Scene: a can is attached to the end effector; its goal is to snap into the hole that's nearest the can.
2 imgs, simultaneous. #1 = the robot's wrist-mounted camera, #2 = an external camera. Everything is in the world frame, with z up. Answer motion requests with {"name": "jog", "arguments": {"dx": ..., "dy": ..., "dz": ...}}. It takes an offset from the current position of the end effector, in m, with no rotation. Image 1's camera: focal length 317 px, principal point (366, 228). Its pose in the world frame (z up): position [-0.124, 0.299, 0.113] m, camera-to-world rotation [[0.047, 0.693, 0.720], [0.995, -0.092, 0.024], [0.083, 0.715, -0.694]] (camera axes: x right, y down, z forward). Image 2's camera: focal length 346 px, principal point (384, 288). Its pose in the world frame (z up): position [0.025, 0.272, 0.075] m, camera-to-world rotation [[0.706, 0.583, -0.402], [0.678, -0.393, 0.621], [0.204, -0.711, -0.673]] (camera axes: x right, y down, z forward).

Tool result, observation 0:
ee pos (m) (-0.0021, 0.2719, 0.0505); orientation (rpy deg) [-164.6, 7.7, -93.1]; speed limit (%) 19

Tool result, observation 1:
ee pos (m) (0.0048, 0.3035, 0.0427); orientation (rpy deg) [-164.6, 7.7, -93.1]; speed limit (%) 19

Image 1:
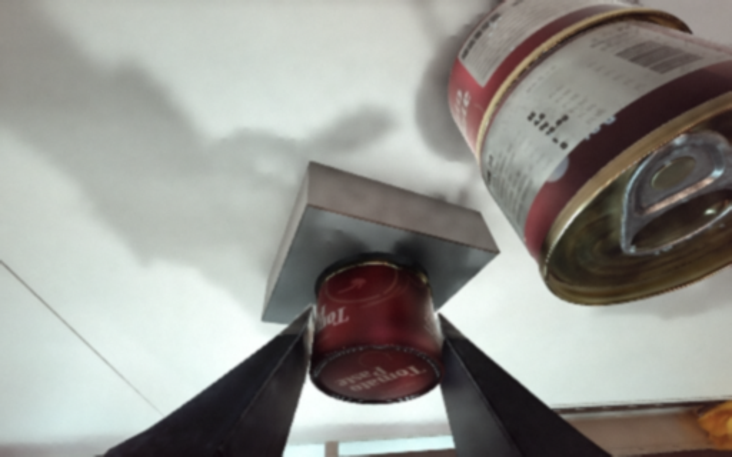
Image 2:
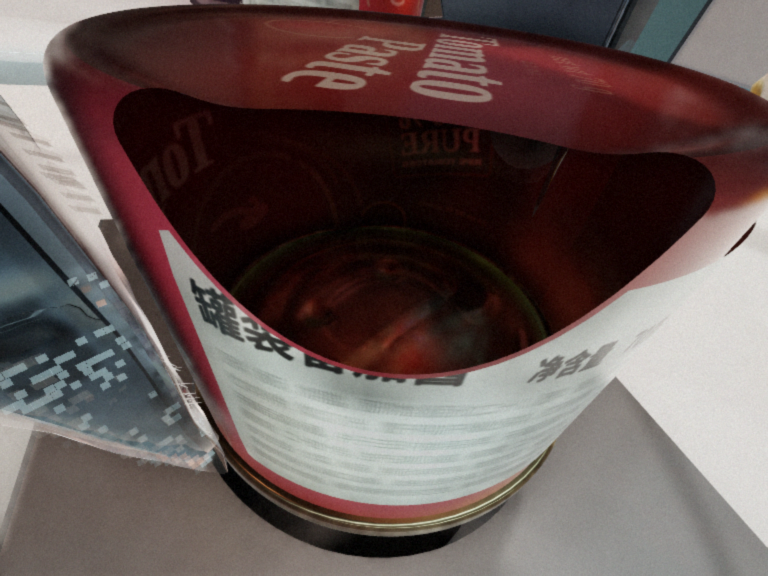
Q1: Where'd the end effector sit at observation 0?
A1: (-0.0021, 0.2719, 0.0505)
